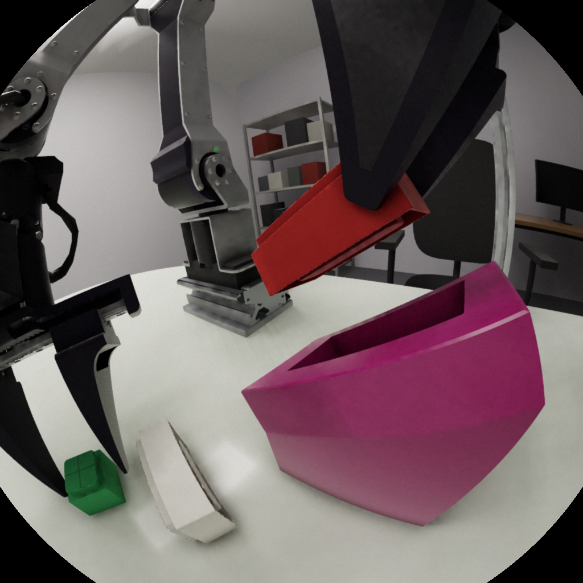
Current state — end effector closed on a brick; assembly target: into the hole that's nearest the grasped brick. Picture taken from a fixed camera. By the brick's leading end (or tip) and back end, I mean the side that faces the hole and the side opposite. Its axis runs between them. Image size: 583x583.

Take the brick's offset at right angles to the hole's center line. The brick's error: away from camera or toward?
Away from the camera.
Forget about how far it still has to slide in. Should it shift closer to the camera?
Yes
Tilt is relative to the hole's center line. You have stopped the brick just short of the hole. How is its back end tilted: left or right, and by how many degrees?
Right, 2°
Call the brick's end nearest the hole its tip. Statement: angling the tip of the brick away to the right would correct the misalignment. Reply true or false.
true
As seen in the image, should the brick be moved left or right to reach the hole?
Left
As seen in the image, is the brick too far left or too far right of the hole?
Too far right
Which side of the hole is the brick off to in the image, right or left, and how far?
Right, 4.0 mm
